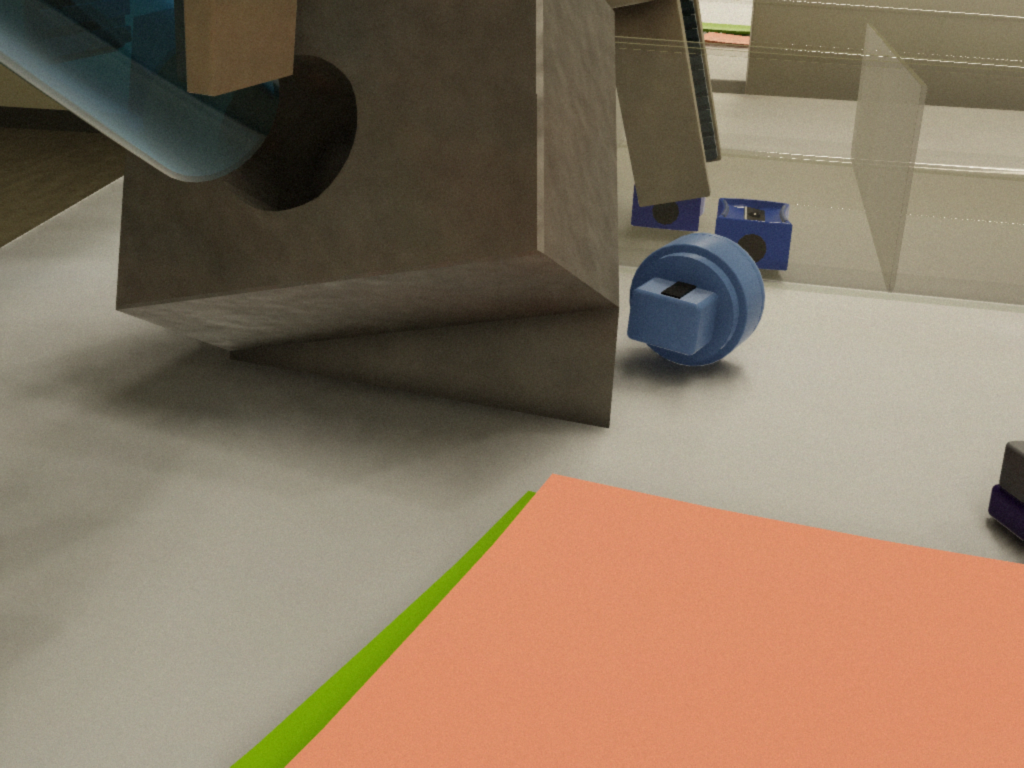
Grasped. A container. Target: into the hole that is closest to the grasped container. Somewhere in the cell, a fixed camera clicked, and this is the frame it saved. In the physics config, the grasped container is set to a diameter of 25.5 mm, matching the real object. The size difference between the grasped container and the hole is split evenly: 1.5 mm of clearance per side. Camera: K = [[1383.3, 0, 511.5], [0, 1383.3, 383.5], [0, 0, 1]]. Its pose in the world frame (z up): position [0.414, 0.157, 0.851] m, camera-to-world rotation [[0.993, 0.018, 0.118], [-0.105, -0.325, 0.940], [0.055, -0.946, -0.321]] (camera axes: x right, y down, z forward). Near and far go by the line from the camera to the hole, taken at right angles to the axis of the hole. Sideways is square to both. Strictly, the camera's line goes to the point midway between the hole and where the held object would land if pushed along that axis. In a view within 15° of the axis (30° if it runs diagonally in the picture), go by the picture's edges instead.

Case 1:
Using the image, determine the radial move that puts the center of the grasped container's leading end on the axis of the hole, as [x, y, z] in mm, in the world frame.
[-0.1, 2.1, 3.4]
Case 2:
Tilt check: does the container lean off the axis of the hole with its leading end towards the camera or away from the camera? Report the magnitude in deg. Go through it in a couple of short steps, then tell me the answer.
Leading end at [207, 105]
30 mm back along its center line: [92, 20]
If it were straight, that would be at [77, 25]
The difference has a component of 10.4 px towards the camera
At about 5.2 px/mm, that's 10.4 / 5.2 = 2.0 mm
Its rear end leans asin(2.0 / 30) = 4° that way, so its leading end points away from the camera
=> 4° away
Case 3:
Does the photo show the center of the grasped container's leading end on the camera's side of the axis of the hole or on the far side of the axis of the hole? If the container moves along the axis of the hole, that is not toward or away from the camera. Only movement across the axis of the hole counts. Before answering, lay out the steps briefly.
Leading end at [207, 105], hole at [285, 132]
Gap along the axis ≈ 22.6 mm
Pushed straight in, it lands at [285, 153]
Its miss has a component of 11.3 px towards the camera
Scale that way ≈ 4.59 px/mm
Offset = 11.3 / 4.59 = 2.5 mm
=> Camera's side
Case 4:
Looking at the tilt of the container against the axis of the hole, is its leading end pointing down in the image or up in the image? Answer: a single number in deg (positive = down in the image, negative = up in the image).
+3
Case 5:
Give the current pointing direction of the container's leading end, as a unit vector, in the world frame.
[0.43, 0.77, -0.47]
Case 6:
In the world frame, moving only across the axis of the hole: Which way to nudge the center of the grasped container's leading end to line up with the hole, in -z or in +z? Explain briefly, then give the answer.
Move down in the image ≈ -3.1 mm, along [-0.50, -0.16, -0.85]
Move away from the camera ≈ 2.5 mm, along [-0.70, 0.66, 0.29]
z: -3.1 × -0.85 + 2.5 × 0.29 = 3.4 mm
=> +z
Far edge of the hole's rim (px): [231, 98]
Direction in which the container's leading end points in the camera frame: [0.32, 0.20, 0.92]
